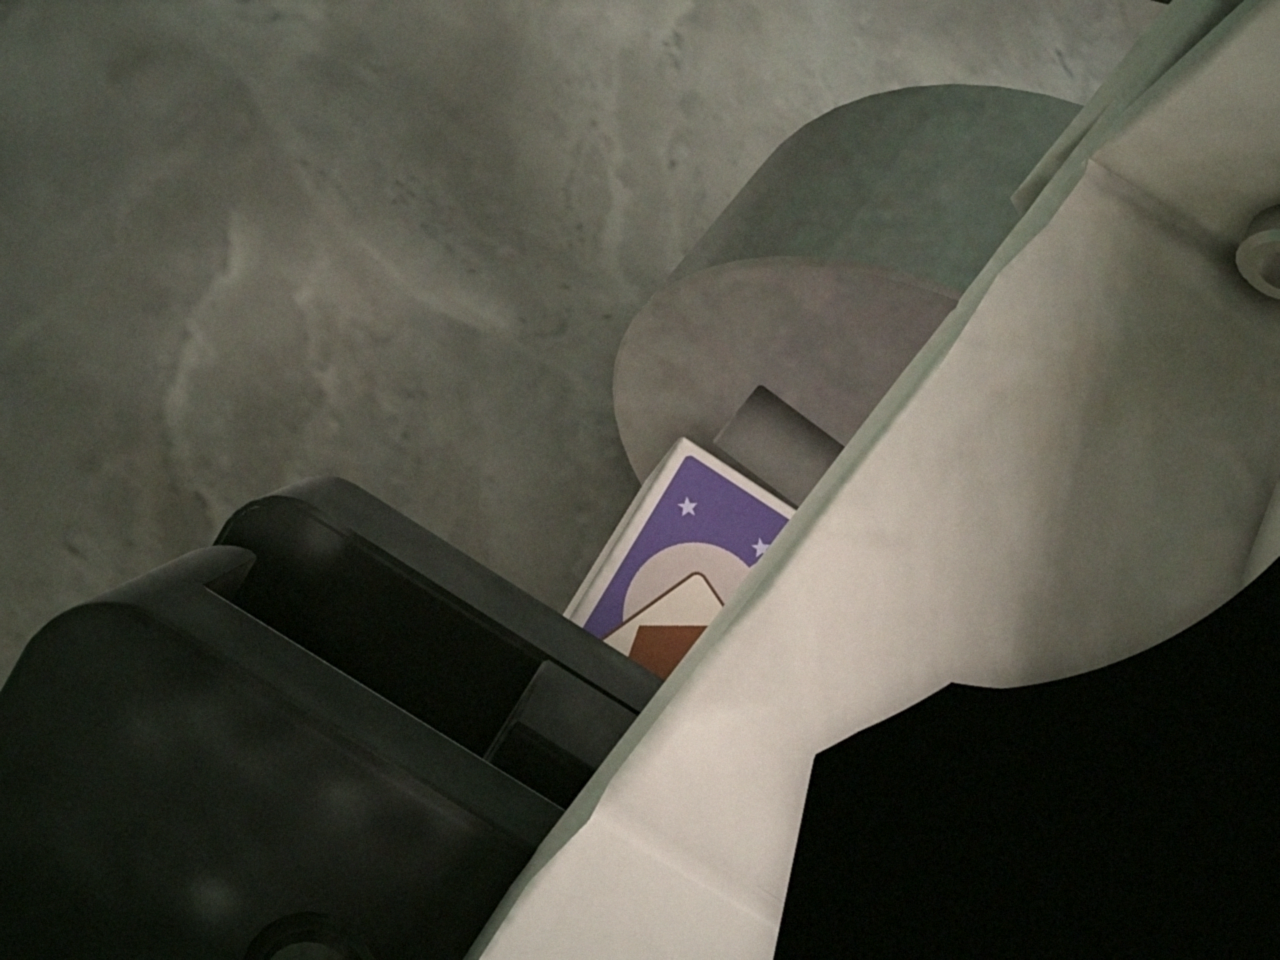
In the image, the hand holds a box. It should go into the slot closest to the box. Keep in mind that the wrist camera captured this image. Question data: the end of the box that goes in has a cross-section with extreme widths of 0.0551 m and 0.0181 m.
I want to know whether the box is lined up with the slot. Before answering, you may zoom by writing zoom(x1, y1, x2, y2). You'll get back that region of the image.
zoom(380, 70, 1170, 860)
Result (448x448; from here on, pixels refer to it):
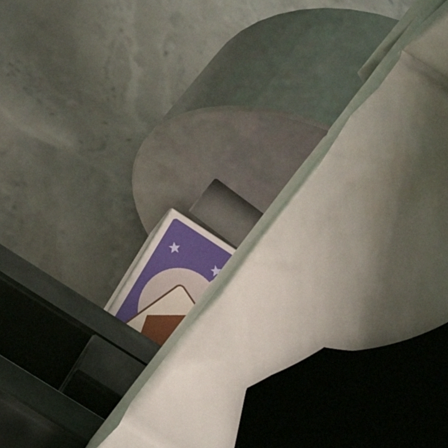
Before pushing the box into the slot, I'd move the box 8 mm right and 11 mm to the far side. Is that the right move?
Not yet. That move goes the wrong way. Tilt the box's tail end 4° left, pivoting on its leading end. Move the box 8 mm right and 11 mm to the near side. Then slide it straight in.
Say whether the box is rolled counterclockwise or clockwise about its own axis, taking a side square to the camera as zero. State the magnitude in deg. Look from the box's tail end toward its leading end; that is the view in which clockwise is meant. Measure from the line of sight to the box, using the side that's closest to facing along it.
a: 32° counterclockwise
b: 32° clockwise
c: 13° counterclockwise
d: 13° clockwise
d
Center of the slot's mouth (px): [289, 260]
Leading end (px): [246, 274]
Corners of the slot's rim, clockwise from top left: [215, 177], [401, 316], [355, 335], [187, 210]
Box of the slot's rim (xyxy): [187, 177, 401, 335]
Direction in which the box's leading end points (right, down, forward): [0.47, -0.75, 0.46]
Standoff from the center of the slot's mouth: 3 mm
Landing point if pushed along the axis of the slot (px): [251, 265]
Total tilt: 4°
